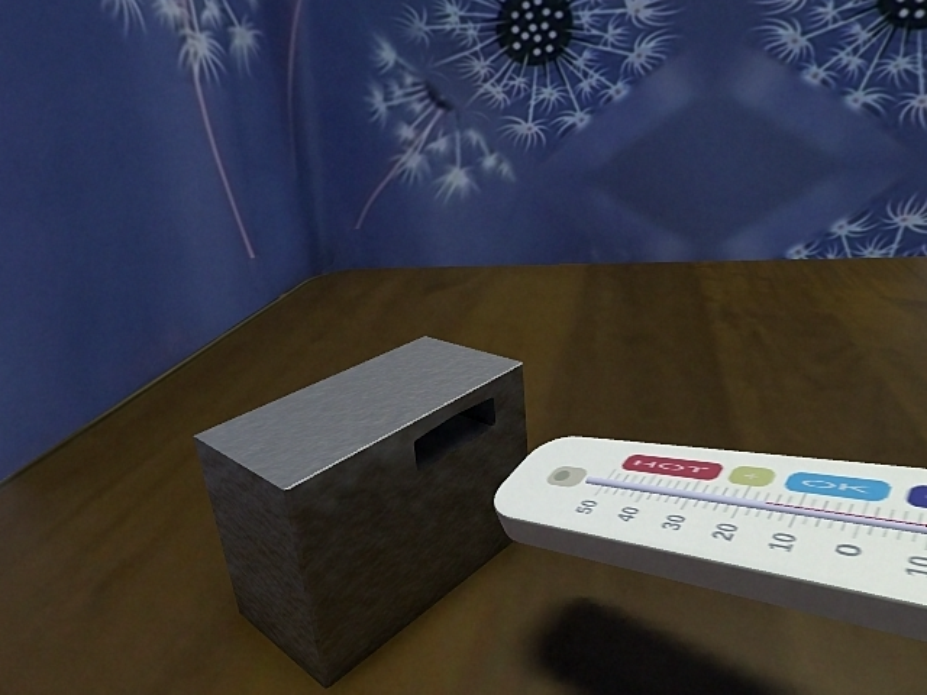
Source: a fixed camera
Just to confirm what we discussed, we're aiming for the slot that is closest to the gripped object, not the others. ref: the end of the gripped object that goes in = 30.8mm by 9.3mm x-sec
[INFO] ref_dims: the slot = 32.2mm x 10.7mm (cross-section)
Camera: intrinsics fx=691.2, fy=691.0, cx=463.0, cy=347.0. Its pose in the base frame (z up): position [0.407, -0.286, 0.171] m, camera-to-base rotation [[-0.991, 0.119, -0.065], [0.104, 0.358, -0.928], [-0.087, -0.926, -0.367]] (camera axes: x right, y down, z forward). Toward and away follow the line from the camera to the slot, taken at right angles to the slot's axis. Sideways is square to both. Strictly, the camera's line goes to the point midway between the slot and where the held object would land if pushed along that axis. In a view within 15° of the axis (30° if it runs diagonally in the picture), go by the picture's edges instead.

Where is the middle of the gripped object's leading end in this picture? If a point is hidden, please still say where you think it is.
(519, 482)
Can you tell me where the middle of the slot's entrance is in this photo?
(457, 431)
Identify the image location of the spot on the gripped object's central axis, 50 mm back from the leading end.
(714, 514)
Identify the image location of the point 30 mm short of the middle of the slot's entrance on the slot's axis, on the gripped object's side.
(542, 464)
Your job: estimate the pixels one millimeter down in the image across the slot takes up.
3.6
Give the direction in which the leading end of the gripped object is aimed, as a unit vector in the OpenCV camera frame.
[-0.70, 0.02, 0.71]
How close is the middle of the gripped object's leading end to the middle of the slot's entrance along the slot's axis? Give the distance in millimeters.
28.8 mm
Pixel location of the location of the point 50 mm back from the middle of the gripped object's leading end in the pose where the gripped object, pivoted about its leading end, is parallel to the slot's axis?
(715, 564)
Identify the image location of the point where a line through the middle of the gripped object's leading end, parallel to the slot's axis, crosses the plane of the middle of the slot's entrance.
(438, 448)
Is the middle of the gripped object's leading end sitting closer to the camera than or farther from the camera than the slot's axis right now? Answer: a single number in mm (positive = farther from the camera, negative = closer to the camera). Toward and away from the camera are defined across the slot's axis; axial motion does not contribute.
-4.9
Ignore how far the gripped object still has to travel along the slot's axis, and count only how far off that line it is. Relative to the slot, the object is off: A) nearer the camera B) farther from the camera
A
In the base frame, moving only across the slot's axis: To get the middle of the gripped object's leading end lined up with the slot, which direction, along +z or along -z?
+z
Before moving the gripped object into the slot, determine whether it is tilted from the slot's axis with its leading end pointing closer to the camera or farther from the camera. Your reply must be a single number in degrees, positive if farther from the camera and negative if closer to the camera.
7
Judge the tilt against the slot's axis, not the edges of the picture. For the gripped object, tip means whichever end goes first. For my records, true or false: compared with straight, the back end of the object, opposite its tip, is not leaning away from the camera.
True
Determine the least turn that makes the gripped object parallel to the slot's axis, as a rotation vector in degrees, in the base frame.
[-10, -8, -1]
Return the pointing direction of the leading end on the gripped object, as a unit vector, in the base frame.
[0.65, -0.73, -0.22]
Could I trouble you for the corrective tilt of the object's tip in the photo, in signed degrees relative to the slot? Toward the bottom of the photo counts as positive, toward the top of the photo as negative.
-10°
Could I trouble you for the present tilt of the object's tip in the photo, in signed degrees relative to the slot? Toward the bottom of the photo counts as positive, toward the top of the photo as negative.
+10°
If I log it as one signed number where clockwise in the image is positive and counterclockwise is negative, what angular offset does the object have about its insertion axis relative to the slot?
-12°
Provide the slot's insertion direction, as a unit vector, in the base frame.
[0.65, -0.76, 0.00]
